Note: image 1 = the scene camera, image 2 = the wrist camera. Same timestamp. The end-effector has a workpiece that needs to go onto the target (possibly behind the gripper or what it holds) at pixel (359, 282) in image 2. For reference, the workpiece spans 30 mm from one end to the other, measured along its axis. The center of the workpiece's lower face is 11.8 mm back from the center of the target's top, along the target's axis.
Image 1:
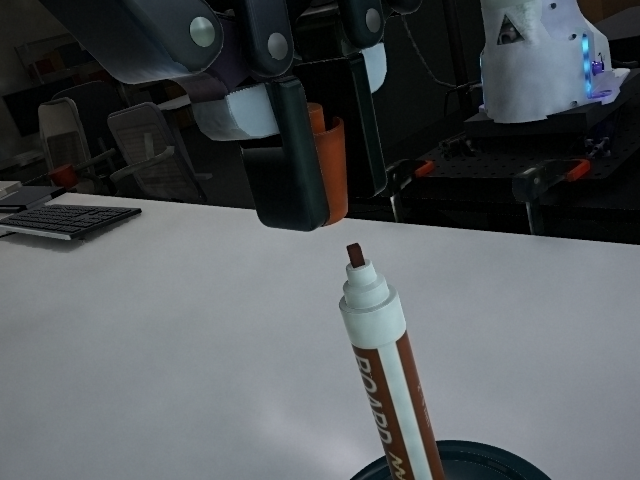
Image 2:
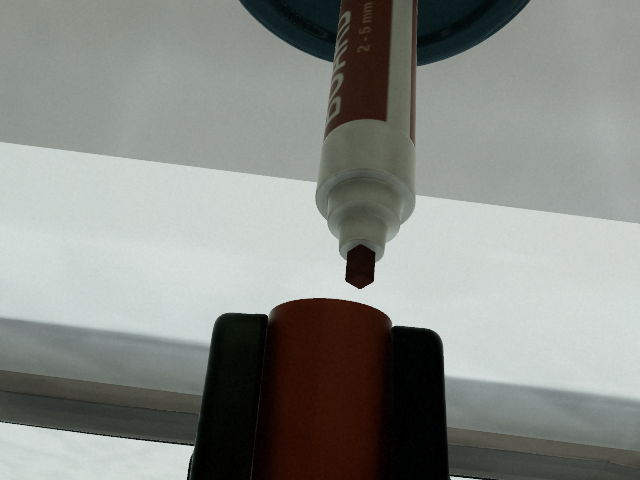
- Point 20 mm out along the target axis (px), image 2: x=351, y=393
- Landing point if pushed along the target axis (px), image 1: x=327, y=250
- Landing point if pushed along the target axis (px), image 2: x=336, y=255
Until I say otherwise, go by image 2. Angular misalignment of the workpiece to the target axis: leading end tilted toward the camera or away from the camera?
Toward
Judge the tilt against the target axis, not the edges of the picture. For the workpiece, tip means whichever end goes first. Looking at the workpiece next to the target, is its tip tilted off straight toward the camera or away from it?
Its tip is tilted off toward the camera.
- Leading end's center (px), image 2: x=330, y=319
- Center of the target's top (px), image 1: x=353, y=245
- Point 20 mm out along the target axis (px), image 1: x=334, y=180
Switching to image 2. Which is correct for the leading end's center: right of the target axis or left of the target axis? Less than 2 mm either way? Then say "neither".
Left
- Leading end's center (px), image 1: x=315, y=213
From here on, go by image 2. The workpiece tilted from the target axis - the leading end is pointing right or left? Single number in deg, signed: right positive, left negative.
-1
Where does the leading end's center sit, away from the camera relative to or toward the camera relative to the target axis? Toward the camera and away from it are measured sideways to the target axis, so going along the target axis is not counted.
Toward
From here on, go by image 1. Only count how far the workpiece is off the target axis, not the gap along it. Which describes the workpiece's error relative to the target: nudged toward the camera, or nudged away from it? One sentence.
It's nudged away from the camera.
